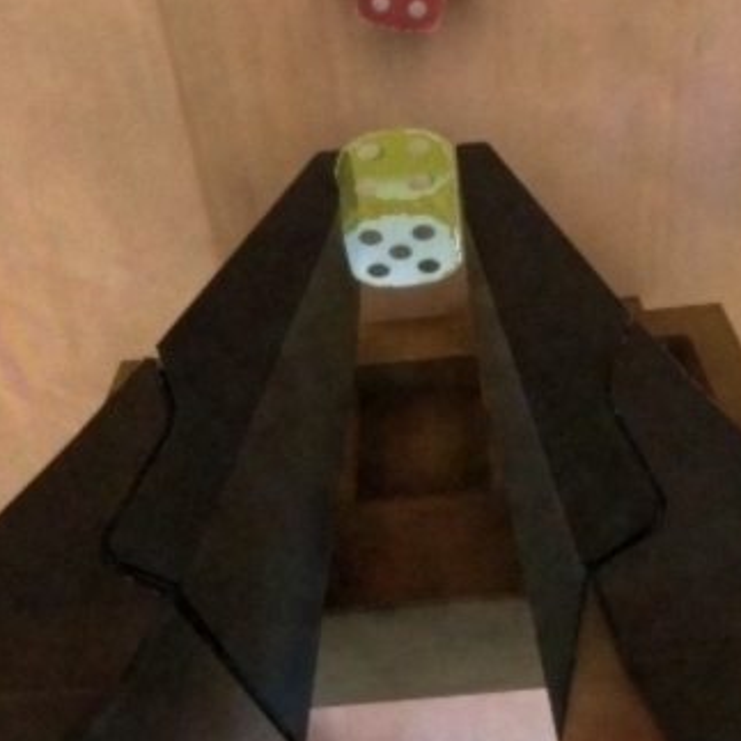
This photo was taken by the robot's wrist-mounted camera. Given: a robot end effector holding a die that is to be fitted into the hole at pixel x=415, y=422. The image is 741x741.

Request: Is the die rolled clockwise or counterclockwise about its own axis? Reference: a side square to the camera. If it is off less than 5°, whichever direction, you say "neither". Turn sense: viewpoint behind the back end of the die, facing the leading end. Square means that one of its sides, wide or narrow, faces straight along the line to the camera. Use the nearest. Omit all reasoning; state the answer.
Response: clockwise
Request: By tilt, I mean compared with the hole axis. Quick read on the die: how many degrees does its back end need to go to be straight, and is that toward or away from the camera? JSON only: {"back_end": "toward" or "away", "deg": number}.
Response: {"back_end": "away", "deg": 4}
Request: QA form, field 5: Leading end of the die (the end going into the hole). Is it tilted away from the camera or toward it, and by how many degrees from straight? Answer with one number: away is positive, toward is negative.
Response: 4°
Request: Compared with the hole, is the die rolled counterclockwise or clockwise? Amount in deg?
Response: clockwise, 1°
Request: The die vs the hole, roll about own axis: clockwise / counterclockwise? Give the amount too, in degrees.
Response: clockwise, 1°
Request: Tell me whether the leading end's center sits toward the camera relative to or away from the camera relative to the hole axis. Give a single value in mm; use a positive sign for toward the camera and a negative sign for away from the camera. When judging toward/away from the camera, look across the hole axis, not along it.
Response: -12.3
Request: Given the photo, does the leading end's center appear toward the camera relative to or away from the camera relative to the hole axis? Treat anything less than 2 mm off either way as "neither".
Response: away
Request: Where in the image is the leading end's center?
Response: (407, 242)
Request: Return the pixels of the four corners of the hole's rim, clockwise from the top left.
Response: (351, 365), (477, 353), (493, 489), (341, 503)
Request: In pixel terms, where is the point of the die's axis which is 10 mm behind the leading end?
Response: (397, 189)
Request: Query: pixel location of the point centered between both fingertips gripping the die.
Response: (403, 182)
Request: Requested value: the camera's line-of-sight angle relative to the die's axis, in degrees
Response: 40°
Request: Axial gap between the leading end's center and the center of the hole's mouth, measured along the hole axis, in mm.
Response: 19.3 mm
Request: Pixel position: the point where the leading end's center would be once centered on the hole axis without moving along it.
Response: (396, 327)
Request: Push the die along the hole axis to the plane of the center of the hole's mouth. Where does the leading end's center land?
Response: (423, 336)
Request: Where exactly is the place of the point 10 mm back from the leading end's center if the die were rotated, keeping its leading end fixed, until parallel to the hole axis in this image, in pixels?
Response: (397, 184)
